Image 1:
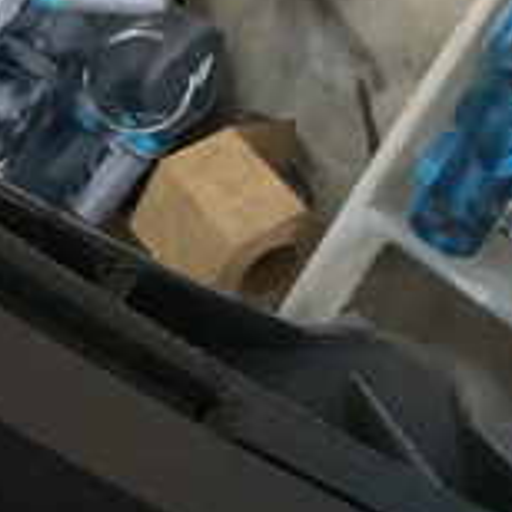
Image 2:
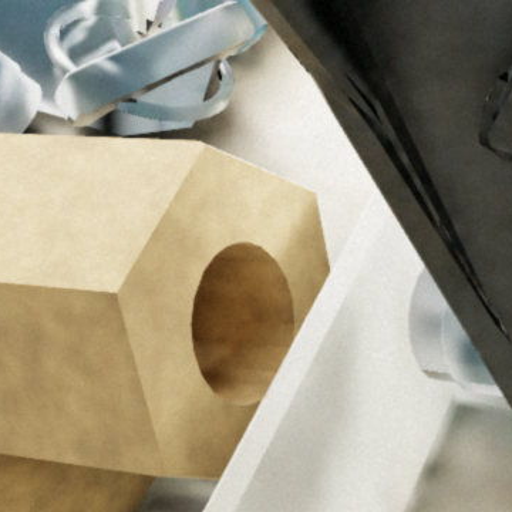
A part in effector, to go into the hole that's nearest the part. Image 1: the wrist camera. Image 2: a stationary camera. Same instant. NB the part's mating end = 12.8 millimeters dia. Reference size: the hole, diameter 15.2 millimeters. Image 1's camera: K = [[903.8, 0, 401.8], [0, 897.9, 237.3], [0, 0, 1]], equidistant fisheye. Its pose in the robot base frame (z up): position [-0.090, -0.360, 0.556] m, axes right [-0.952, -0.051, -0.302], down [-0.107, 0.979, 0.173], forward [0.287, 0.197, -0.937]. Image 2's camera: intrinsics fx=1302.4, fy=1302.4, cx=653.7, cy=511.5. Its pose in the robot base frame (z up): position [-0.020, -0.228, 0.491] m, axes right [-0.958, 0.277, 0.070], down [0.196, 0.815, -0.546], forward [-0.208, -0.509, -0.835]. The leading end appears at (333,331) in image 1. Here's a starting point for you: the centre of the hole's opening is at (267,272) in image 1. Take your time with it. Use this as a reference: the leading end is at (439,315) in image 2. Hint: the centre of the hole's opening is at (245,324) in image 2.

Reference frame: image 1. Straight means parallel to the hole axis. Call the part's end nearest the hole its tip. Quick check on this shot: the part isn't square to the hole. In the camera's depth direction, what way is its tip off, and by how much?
Toward the camera, 2°
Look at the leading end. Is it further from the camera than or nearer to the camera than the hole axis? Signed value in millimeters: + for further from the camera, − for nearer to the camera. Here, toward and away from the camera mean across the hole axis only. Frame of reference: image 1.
-2.0
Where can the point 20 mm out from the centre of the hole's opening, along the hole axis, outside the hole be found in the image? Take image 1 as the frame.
(328,340)
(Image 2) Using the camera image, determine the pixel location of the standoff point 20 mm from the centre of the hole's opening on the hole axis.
(431,342)
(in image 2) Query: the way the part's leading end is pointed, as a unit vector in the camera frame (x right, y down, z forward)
[-0.94, -0.16, 0.32]
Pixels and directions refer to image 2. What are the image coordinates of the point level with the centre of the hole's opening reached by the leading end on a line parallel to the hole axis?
(254,299)
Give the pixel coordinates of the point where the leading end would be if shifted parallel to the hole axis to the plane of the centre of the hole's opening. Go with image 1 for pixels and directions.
(271,262)
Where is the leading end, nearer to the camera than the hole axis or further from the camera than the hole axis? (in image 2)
Further
